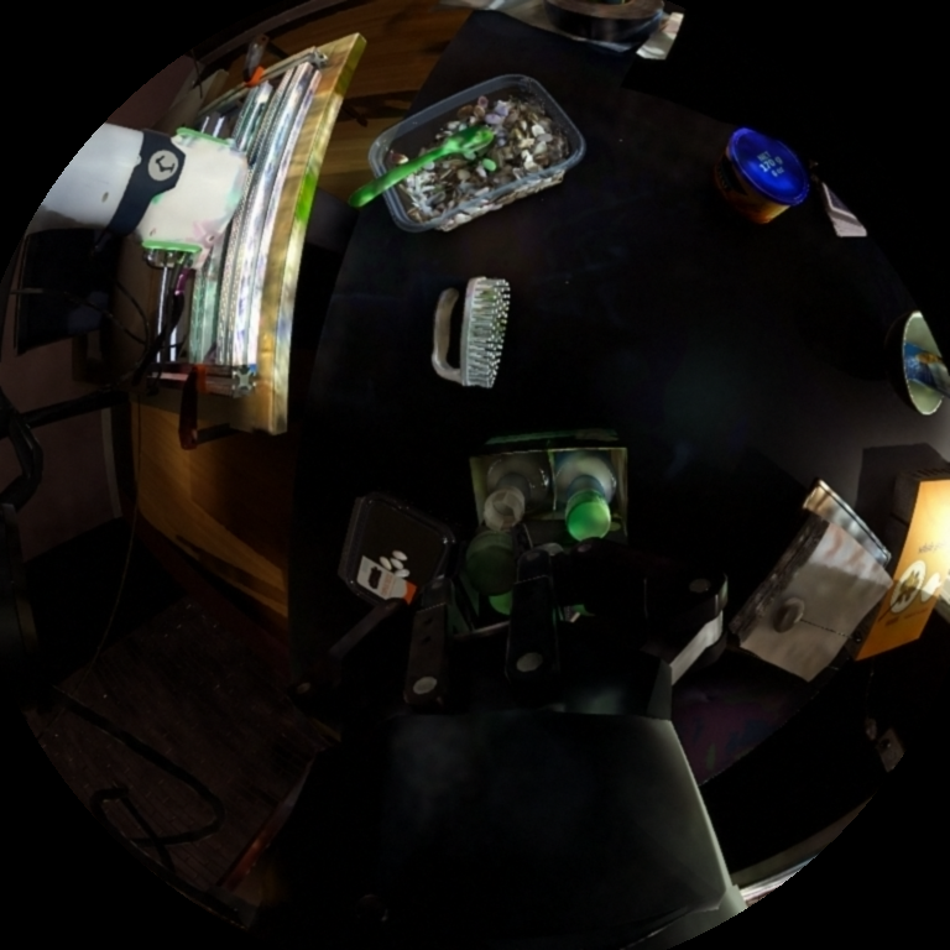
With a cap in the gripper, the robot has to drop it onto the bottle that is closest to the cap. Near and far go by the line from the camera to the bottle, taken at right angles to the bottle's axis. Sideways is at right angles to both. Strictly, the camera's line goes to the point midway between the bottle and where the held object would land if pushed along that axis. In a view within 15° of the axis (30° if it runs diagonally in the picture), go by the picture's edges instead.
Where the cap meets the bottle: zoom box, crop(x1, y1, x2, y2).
crop(440, 480, 570, 610)
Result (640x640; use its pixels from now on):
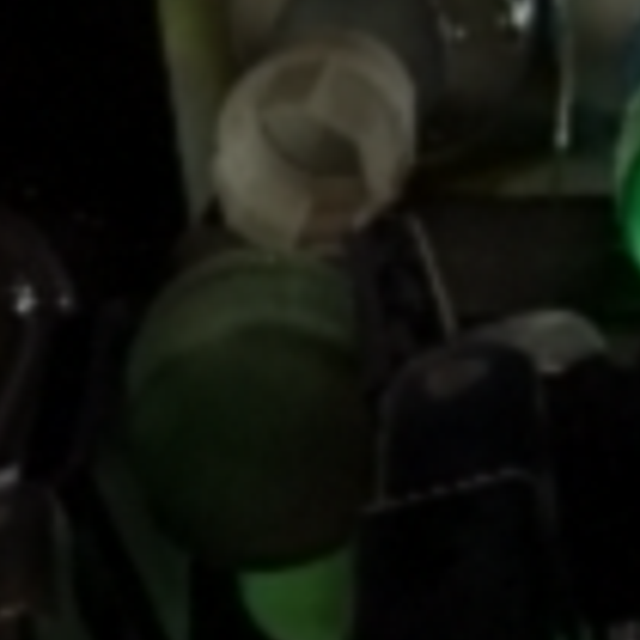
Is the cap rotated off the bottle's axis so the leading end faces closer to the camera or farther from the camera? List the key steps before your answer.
Leading end at (261, 365)
20 mm back along its center line: (262, 457)
If it were straight, that would be at (212, 474)
The difference has a component of 32.1 px closer to the camera
At about 9.22 px/mm, that's 32.1 / 9.22 = 3.5 mm
Its rear end leans asin(3.5 / 20) = 10° that way, so its leading end points farther from the camera
So: Farther
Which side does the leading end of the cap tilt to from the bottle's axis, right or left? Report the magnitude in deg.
9° left
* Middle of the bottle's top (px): (296, 182)
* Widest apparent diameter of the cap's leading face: 255 px
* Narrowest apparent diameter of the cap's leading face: 230 px
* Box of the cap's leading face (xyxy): [133, 246, 388, 477]
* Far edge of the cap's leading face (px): (214, 470)
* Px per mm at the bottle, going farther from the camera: 7.7
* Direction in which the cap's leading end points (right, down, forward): [0.04, -0.20, 0.98]
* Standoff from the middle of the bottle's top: 35.9 mm
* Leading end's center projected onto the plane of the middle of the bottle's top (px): (326, 215)
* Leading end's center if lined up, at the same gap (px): (224, 327)
